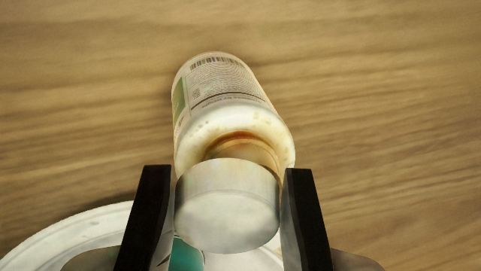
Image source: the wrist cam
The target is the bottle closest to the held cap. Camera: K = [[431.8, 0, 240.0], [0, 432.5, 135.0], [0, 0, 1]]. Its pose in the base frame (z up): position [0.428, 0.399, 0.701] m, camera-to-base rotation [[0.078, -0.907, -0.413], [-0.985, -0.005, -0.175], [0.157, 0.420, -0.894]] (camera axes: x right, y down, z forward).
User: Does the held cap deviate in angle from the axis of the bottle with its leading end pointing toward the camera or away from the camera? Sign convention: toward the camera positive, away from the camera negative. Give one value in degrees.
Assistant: 15

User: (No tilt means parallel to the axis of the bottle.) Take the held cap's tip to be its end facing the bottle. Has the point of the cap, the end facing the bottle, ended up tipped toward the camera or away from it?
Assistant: Toward the camera

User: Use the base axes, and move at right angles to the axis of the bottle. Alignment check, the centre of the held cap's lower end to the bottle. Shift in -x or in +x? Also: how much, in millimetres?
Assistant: 7.6 mm -x

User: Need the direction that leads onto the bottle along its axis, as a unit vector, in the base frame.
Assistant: [0.00, 0.00, -1.00]
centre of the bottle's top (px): x=246, y=194
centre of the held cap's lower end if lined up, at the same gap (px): x=253, y=214
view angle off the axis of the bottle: 34°
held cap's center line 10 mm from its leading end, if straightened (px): x=232, y=213

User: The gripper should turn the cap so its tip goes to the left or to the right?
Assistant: So the tip goes to the left.

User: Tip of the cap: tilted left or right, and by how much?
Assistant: Right by 11°
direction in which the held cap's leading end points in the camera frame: [-0.02, -0.68, 0.74]

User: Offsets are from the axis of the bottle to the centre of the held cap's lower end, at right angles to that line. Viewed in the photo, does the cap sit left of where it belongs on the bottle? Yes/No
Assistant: Yes

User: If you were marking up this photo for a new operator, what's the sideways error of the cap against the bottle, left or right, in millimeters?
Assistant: Left, 5.2 mm

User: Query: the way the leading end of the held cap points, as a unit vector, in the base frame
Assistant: [0.31, -0.11, -0.95]
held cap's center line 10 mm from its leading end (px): x=226, y=222
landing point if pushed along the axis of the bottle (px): x=222, y=173

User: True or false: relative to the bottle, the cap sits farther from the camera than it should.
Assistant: False

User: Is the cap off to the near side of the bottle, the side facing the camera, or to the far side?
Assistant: near
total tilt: 19°
